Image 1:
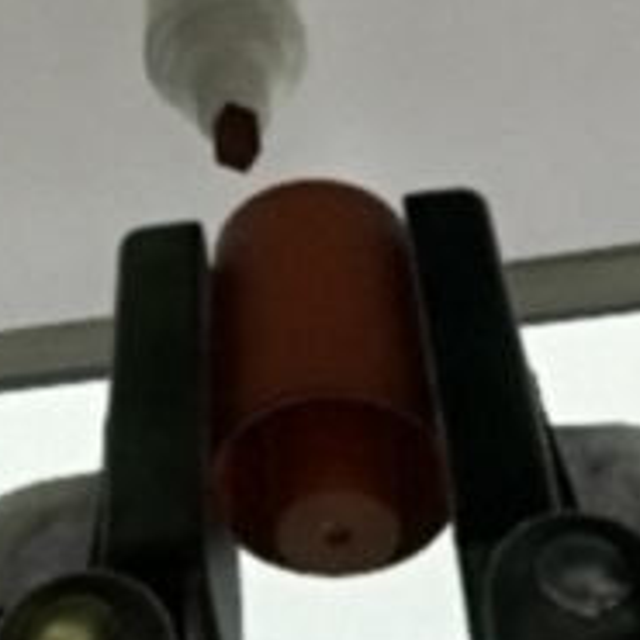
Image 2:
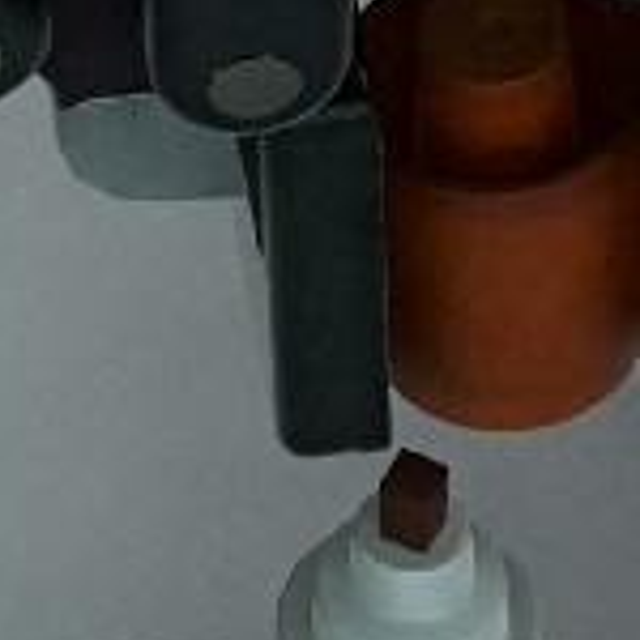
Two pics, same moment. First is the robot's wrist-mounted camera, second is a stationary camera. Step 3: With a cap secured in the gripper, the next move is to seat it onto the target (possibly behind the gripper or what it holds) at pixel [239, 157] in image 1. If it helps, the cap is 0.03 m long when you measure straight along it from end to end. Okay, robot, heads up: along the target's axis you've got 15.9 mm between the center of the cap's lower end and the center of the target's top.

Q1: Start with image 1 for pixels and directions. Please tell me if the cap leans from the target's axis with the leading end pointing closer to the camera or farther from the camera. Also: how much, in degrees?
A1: 1° farther

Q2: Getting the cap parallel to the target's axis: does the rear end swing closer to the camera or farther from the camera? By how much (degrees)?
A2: 1° farther

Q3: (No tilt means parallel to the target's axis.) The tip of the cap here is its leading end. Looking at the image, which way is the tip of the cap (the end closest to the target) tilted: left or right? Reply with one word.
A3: right

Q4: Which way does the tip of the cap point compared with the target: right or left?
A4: Right
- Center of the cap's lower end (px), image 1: (314, 259)
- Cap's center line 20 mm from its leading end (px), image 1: (328, 428)
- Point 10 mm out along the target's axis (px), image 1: (246, 224)
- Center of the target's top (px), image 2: (414, 473)
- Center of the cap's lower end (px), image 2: (506, 321)
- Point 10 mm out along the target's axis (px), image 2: (417, 384)
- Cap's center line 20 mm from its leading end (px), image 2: (497, 128)
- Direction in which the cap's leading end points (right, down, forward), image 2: [0.14, 0.59, 0.79]
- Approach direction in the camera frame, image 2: [0.09, 0.58, 0.81]
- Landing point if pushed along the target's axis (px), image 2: (499, 464)
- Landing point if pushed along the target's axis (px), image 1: (295, 148)

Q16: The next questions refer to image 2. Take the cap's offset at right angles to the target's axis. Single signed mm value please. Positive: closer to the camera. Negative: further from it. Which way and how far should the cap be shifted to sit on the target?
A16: 1.0

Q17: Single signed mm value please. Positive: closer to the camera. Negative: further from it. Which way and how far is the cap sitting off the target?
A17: -1.0
